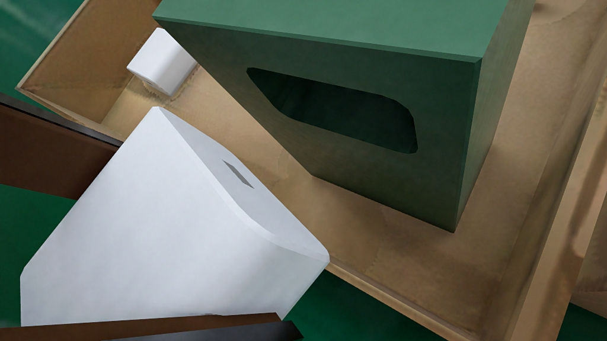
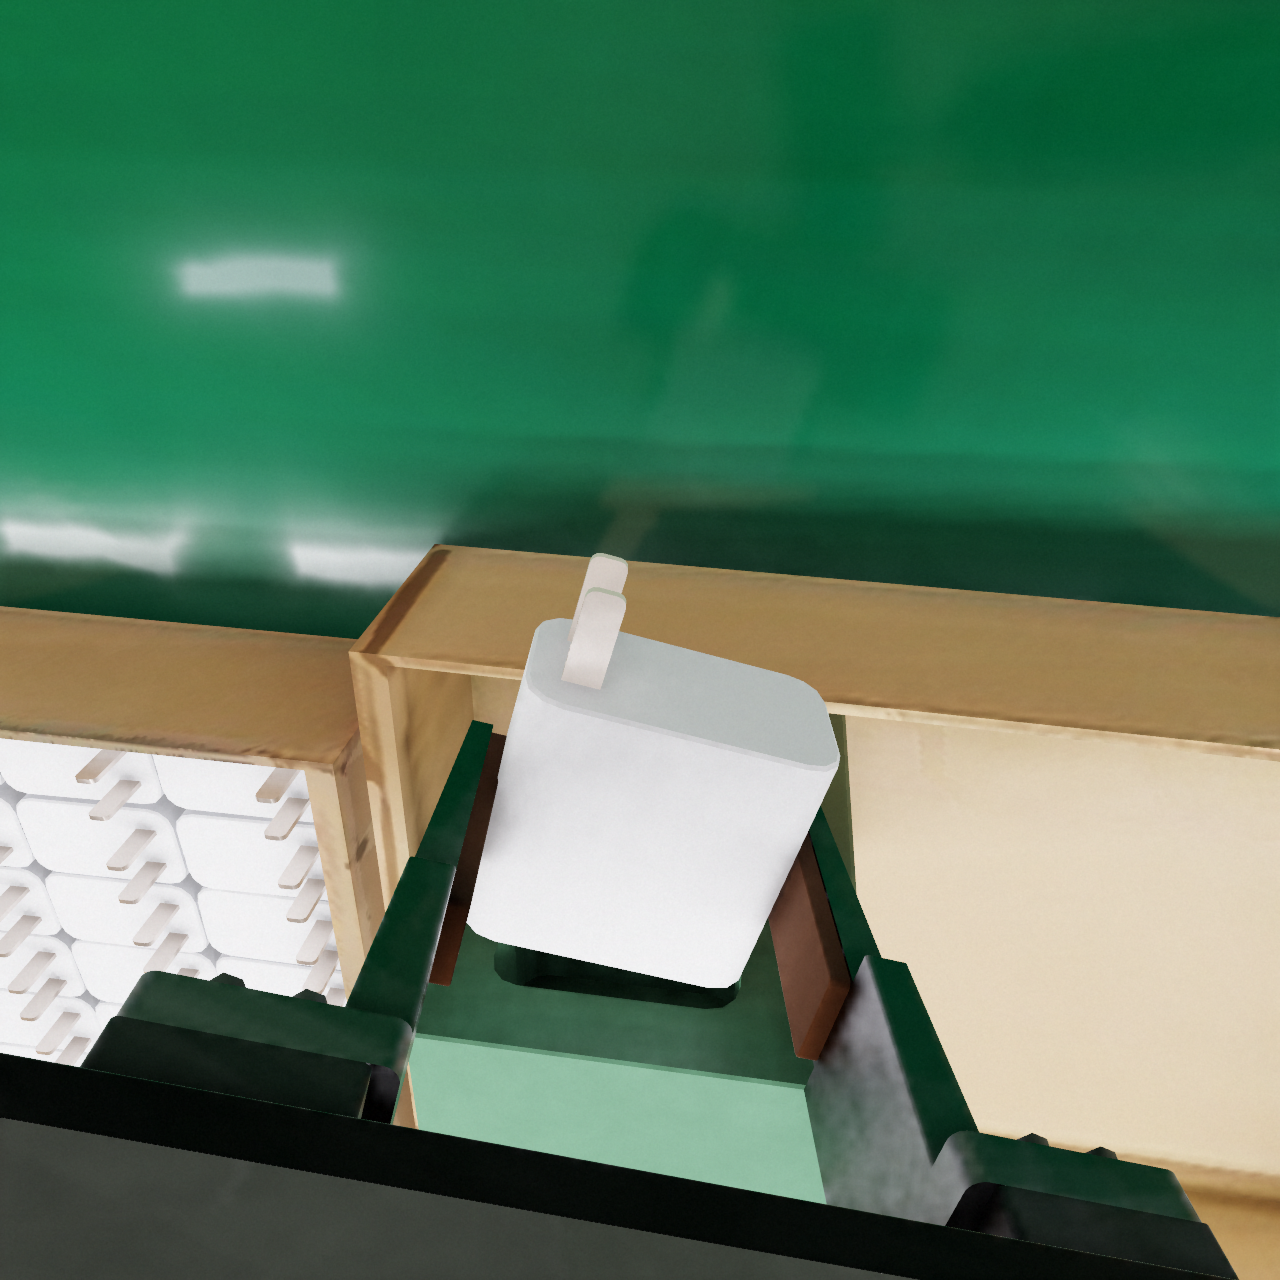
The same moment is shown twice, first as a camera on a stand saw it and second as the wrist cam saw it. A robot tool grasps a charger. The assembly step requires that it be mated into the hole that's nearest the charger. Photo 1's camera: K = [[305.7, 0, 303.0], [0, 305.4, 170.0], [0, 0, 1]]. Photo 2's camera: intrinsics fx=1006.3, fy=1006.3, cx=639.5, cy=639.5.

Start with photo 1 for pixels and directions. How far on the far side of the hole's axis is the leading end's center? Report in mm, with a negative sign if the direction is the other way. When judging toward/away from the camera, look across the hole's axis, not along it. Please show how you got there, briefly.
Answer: Photo 1: leading end at x=237, y=173, hole at x=327, y=110
Photo 2: leading end at x=604, y=910, hole at x=621, y=942
Let g be the gap along the axis, d the offset away from photo 1's camera, and s the offset to the right in photo 1
s ≈ -12.0 mm
In photo 1 it looks 21.1 mm out along the axis: 0.93 g + 0.37 d + 0.03 s = 21.1
In photo 2 it looks -3.1 mm across the axis (right is positive): 0.71 d - 0.71 s = -3.1
Solving: g = 29.6 mm, d = -16.4 mm
So: -16.4

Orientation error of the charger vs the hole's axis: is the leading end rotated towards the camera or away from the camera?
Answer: towards

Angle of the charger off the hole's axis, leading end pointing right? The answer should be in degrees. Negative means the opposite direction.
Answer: 10

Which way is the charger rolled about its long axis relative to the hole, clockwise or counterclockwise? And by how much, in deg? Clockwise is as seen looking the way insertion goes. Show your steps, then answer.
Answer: Across its leading end, its midline runs from x=186, y=144 to x=274, y=194
Matched to the hole, that would run from x=190, y=149 to x=270, y=190
So it's rolled about 7° counterclockwise
So: counterclockwise, 7°
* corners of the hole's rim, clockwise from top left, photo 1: x=237, y=63, x=410, y=101, x=419, y=158, x=282, y=116
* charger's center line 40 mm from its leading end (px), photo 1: x=124, y=314
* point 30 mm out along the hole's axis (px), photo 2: x=622, y=835
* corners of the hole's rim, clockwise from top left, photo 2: x=519, y=881, x=746, y=907, x=738, y=1013, x=485, y=981
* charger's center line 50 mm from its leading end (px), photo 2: x=686, y=685
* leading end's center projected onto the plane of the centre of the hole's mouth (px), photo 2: x=604, y=1019
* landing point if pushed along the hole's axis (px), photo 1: x=300, y=64

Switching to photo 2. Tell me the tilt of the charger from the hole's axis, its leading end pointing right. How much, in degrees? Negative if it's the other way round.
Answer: -15

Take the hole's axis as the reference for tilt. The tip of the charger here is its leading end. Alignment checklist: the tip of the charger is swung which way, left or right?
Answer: left
